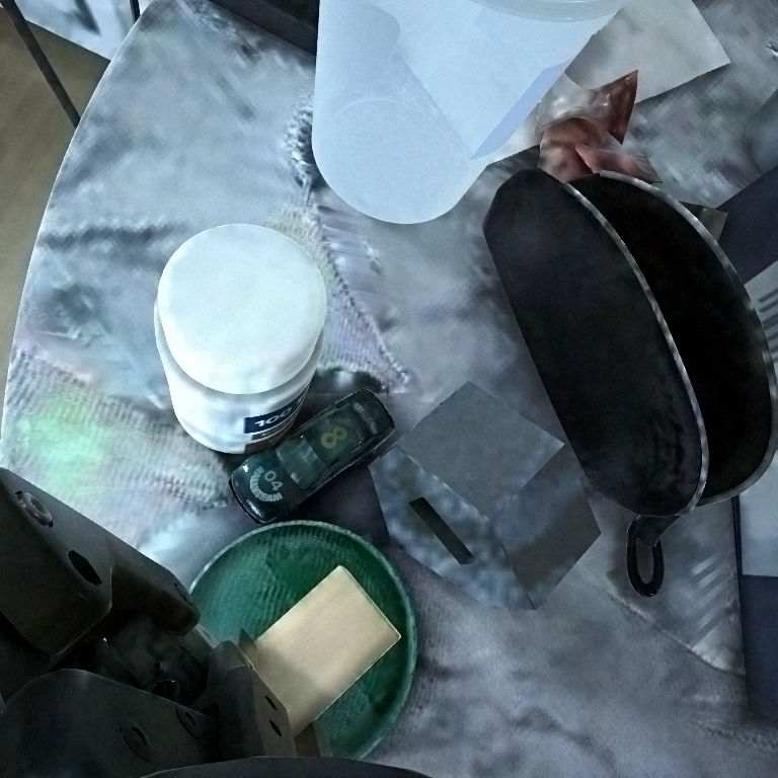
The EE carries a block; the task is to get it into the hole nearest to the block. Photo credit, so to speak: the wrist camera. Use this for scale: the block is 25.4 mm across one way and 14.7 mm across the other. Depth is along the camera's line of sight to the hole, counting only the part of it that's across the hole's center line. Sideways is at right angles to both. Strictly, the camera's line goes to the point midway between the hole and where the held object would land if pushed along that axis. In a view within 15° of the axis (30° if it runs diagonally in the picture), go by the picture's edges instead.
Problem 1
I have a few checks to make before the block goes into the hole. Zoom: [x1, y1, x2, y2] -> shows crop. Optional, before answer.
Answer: [230, 380, 620, 770]
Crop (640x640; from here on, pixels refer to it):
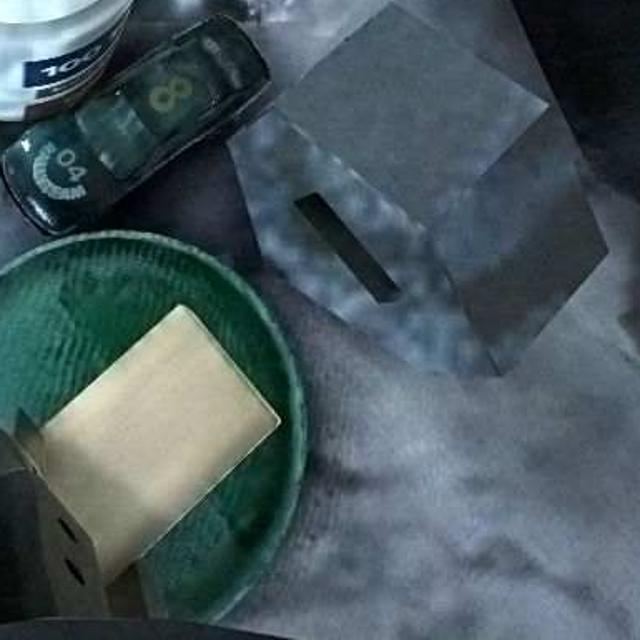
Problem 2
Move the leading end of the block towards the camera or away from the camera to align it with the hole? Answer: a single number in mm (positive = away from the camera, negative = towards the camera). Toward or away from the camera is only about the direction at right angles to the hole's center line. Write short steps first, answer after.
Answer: Leading end at (232, 362), hole at (348, 249)
Gap along the axis ≈ 32.9 mm
Pushed straight in, it lands at (360, 236)
Its miss has a component of 17.1 px towards the camera
Scale that way ≈ 1.63 px/mm
Offset = 17.1 / 1.63 = 10.5 mm
Answer: +10.5
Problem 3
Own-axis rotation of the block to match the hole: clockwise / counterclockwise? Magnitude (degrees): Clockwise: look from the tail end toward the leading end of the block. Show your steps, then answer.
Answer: Across its leading end, its midline runs from (186, 306) to (280, 421)
Matched to the hole, that would run from (185, 306) to (280, 419)
So it's rolled about 15° counterclockwise
Answer: 15 degrees clockwise
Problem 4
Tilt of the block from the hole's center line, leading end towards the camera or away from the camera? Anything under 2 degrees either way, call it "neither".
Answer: towards
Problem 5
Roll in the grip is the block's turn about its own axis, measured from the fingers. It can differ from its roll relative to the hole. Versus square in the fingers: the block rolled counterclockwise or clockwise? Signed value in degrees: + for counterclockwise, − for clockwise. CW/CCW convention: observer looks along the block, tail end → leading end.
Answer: +19
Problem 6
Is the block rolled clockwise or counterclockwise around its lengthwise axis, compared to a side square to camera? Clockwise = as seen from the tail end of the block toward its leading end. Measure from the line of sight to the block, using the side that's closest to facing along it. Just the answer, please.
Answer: counterclockwise
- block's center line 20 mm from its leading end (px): (143, 445)
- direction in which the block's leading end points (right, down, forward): [0.75, -0.63, 0.20]
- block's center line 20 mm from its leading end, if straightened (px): (145, 448)
